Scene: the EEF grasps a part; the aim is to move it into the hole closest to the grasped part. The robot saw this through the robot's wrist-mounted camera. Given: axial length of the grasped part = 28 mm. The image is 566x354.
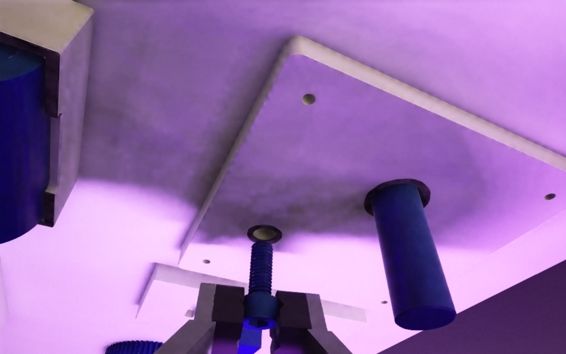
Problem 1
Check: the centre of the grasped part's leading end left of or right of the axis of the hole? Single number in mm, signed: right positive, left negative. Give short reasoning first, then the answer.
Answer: Leading end at [262, 247], hole at [264, 234]
Gap along the axis ≈ 4.3 mm
Pushed straight in, it lands at [262, 237]
Its miss has a component of 1.7 px left
Scale that way ≈ 2.66 px/mm
Offset = 1.7 / 2.66 = 0.6 mm
So: -0.6

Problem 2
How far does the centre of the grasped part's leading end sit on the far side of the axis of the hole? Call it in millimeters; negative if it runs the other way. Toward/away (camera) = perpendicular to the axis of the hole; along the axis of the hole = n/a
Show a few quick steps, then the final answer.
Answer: Leading end at [262, 247], hole at [264, 234]
Gap along the axis ≈ 4.3 mm
Pushed straight in, it lands at [262, 237]
Its miss has a component of 2.3 px away from the camera
Scale that way ≈ 1.49 px/mm
Offset = 2.3 / 1.49 = 1.5 mm
So: 1.5

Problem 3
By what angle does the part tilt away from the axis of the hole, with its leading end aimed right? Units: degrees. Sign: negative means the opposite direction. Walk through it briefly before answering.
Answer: Leading end at [262, 247]
20 mm back along its center line: [259, 299]
If it were straight, that would be at [259, 298]
The difference has a component of 0.3 px left
At about 2.99 px/mm, that's 0.3 / 2.99 = 0.1 mm
Its tail end leans asin(0.1 / 20) = 0° that way
So: 0

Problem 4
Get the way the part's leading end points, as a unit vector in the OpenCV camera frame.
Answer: [0.01, -0.76, 0.65]

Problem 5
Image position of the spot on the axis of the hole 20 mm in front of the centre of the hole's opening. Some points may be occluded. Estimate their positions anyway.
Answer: [262, 284]

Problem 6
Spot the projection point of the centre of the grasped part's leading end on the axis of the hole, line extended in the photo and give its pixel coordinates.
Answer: [264, 244]
